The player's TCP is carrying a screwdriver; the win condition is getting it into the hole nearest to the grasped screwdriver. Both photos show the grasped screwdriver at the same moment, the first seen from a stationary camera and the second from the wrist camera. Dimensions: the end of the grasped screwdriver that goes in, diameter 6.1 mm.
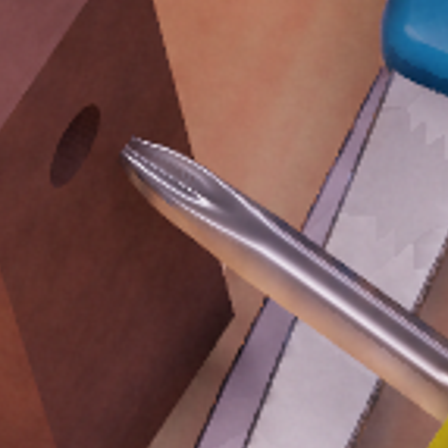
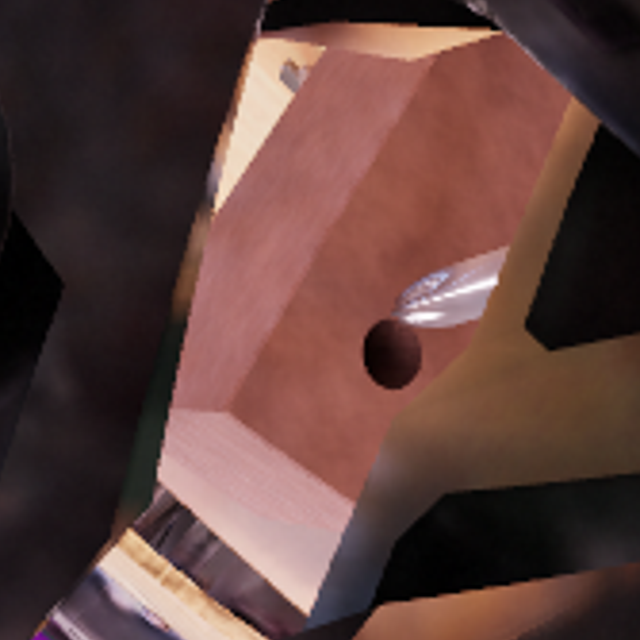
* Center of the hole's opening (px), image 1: [74, 146]
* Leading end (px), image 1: [125, 148]
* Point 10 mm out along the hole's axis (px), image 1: [173, 195]
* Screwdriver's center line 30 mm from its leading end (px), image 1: [405, 354]
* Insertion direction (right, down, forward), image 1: [-0.83, -0.42, 0.36]
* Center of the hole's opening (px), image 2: [392, 354]
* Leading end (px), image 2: [399, 311]
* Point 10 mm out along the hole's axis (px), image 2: [445, 351]
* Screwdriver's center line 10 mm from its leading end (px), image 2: [467, 290]
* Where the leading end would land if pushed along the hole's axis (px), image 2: [386, 312]
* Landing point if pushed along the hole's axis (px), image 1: [99, 135]
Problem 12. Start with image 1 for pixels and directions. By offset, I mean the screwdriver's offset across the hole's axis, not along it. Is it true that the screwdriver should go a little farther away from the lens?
No
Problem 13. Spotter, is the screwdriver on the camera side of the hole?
No
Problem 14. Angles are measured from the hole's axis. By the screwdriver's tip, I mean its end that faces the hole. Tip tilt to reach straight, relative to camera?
13° away from the camera.
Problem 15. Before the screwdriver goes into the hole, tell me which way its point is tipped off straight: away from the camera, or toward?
Toward
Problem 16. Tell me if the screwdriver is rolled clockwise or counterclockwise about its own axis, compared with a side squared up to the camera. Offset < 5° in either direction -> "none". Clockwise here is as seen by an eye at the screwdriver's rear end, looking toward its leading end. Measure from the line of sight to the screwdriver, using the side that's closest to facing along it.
Clockwise
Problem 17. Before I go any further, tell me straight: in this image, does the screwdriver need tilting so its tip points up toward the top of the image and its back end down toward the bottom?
No
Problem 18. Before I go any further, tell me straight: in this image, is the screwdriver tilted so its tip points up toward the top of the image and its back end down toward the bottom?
Yes
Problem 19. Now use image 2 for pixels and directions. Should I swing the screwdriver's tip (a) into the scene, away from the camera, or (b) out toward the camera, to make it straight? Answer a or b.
a
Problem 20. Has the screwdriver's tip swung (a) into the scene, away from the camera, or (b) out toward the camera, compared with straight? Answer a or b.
b
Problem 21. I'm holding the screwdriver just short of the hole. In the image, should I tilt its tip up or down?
Up
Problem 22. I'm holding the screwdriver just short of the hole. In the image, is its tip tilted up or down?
Down
